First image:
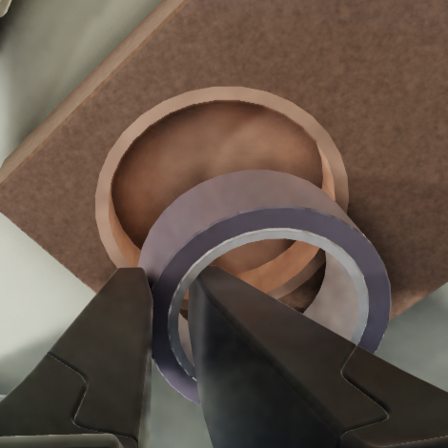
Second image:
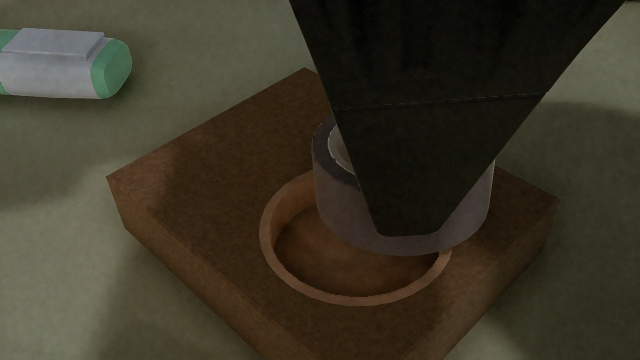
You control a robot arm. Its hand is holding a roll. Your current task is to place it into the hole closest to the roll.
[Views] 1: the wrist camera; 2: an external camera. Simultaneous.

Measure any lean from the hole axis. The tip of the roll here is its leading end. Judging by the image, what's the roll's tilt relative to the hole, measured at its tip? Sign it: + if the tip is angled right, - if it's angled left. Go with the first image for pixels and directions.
-6°

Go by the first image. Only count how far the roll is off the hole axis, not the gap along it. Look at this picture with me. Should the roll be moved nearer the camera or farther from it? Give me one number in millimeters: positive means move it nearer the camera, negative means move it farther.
+10.8 mm

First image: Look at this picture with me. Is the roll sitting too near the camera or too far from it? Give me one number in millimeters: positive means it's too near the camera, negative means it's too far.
-10.8 mm

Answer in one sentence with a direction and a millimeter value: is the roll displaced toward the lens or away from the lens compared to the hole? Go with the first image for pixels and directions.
It is displaced 10.8 mm away from the lens.

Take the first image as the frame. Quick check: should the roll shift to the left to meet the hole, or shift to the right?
It should shift to the left.

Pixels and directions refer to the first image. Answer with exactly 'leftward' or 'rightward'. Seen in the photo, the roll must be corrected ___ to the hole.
leftward
